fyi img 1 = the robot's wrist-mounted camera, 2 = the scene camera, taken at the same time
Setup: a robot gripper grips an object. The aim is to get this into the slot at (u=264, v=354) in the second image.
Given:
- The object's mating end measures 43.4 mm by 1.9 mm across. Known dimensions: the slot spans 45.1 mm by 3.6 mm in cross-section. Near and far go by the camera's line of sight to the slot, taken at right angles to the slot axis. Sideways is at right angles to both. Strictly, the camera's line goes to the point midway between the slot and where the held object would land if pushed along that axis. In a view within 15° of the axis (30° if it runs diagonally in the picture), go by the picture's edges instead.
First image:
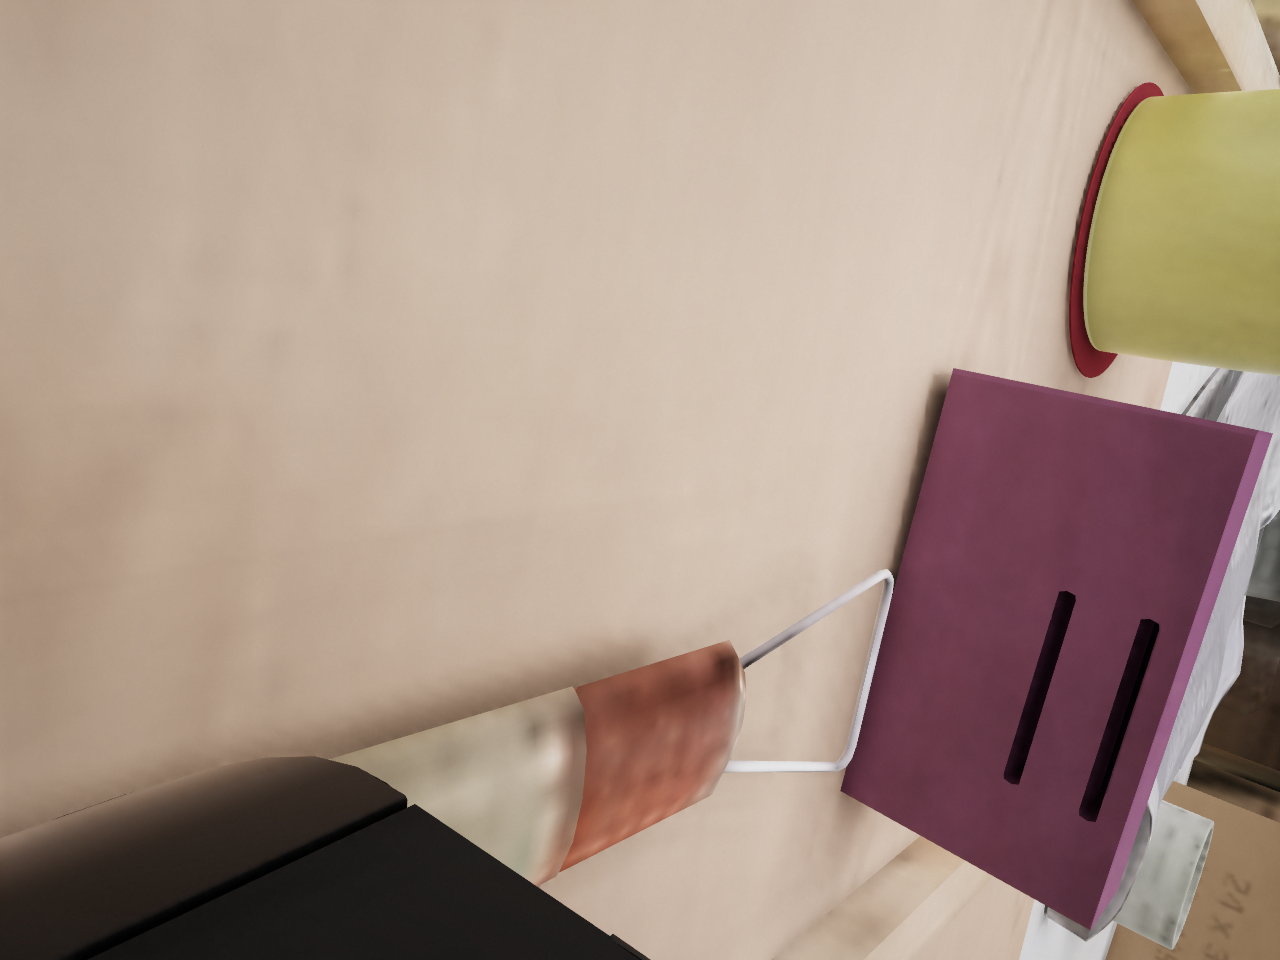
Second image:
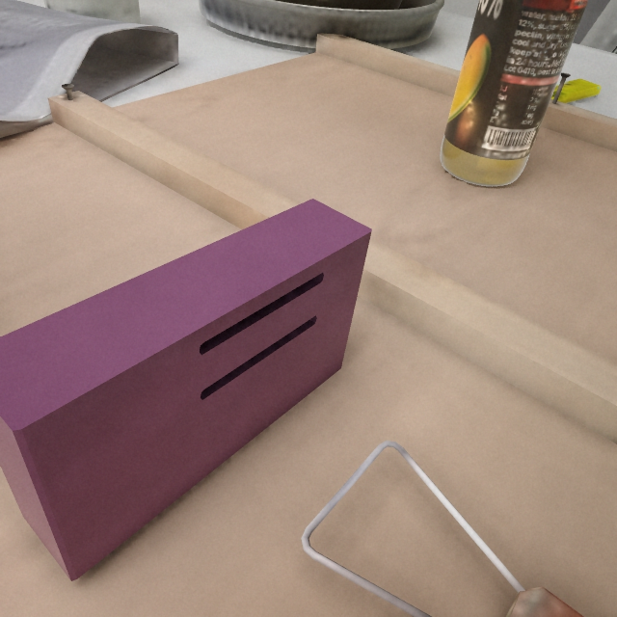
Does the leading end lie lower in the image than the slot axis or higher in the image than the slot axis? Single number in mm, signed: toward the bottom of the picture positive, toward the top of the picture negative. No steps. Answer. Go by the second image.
14.2
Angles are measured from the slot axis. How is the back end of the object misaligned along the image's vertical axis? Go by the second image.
Tilted up
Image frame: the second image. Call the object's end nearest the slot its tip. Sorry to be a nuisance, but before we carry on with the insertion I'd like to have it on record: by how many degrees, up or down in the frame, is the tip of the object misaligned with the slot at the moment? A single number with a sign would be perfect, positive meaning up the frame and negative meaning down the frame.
-2°
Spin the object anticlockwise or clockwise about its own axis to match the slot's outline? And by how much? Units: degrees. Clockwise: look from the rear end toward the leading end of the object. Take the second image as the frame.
1 degree clockwise
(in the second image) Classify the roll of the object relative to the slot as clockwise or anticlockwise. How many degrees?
1 degree anticlockwise
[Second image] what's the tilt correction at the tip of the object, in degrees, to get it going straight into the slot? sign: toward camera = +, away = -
-3°
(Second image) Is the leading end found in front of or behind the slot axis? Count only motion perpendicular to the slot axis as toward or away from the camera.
behind
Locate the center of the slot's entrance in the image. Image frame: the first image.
[1038, 689]
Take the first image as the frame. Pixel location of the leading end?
[871, 667]
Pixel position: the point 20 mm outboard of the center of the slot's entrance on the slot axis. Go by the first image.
[1007, 708]
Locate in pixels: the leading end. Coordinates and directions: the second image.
[344, 483]
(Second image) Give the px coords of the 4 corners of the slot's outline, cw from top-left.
[200, 392], [317, 314], [315, 323], [200, 401]
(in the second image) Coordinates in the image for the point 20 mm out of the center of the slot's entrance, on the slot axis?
[318, 394]
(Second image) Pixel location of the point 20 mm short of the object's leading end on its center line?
[406, 531]
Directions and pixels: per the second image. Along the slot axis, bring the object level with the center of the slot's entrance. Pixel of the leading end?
[256, 410]
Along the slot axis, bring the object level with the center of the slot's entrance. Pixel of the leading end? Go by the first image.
[938, 641]
